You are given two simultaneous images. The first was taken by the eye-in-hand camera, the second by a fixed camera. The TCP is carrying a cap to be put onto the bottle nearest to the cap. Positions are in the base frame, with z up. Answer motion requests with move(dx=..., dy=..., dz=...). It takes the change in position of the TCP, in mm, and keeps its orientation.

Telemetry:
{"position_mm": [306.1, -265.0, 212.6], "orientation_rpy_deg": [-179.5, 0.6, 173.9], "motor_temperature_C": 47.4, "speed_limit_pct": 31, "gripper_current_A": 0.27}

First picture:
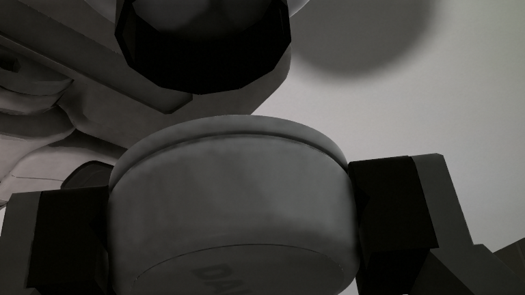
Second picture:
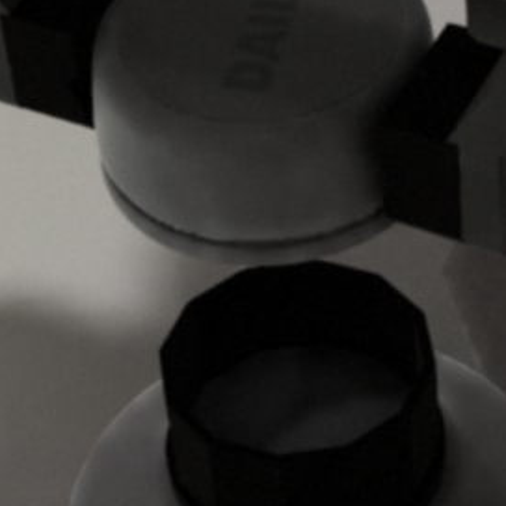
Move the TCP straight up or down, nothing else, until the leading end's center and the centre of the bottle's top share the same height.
move(dx=0.0, dy=0.0, dz=-31.9)

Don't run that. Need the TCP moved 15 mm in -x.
move(dx=-15.0, dy=0.0, dz=0.0)
